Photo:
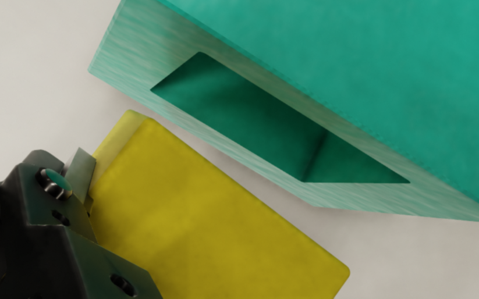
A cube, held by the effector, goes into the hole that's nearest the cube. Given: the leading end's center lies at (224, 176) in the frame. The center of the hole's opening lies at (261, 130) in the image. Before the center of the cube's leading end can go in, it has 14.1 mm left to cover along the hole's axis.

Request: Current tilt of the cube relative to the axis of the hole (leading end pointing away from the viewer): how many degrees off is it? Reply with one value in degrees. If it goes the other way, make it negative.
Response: -7

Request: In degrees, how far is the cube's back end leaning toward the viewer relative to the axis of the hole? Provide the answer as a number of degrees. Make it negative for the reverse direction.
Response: -7
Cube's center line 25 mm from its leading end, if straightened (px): (171, 279)
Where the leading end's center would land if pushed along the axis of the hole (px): (252, 122)
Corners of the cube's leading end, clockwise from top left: (128, 106), (149, 114), (355, 272), (273, 216)

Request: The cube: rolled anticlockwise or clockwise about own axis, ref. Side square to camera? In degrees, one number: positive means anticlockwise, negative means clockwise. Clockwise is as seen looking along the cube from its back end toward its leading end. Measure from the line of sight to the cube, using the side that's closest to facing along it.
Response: -16

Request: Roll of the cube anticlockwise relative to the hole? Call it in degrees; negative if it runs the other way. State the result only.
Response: -1
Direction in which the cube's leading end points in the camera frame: [0.60, -0.80, 0.08]

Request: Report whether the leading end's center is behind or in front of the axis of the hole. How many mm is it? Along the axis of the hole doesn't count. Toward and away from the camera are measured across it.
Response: In front, 2 mm

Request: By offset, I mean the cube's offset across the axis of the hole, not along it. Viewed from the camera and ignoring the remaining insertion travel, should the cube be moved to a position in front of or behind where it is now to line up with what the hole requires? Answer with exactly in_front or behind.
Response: behind
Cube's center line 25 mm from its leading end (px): (156, 267)

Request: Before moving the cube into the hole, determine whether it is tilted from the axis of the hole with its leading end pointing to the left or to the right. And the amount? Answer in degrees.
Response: Right, 9 deg

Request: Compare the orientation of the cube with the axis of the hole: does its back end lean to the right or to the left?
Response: Left
